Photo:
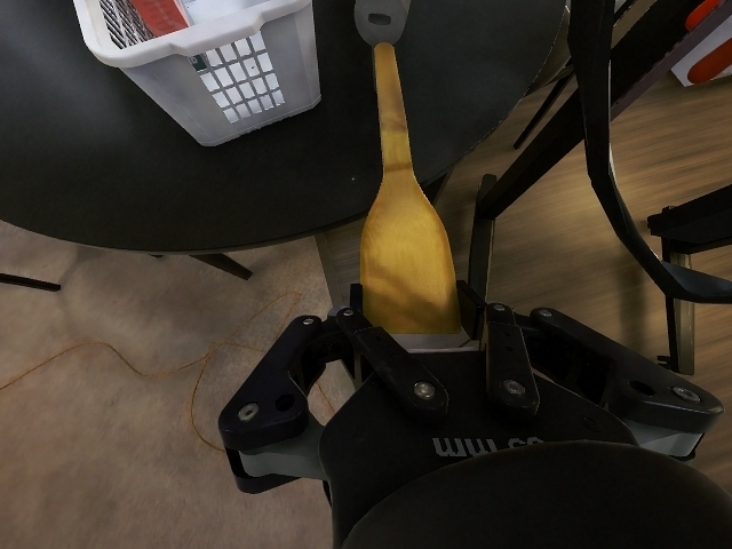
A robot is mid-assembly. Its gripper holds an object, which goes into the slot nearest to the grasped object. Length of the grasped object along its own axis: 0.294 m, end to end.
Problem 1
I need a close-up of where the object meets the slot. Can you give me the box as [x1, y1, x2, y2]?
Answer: [310, 0, 440, 130]
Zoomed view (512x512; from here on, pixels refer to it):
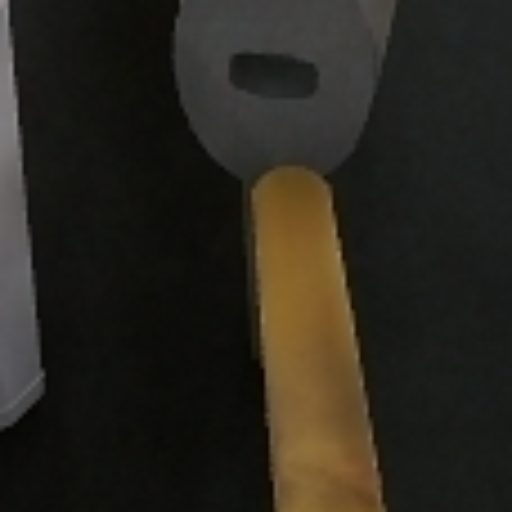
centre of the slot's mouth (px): (273, 76)
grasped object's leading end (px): (289, 180)
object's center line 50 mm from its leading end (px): (301, 300)
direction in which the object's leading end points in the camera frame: [-0.03, -0.93, 0.37]
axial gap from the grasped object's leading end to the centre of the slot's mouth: 13 mm
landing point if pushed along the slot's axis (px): (298, 142)
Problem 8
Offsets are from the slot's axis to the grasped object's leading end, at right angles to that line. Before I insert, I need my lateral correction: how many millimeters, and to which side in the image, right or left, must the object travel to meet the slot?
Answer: 10 mm, left
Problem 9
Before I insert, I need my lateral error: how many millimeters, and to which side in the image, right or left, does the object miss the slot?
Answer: 10 mm, right
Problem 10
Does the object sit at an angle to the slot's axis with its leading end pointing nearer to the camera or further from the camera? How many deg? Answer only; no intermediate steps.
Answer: further, 12 deg
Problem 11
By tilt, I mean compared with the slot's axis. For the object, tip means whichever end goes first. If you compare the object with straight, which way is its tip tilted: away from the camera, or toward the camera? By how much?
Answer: Away from the camera, 12 degrees
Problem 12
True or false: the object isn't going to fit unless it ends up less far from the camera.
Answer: True
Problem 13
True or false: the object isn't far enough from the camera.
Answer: False
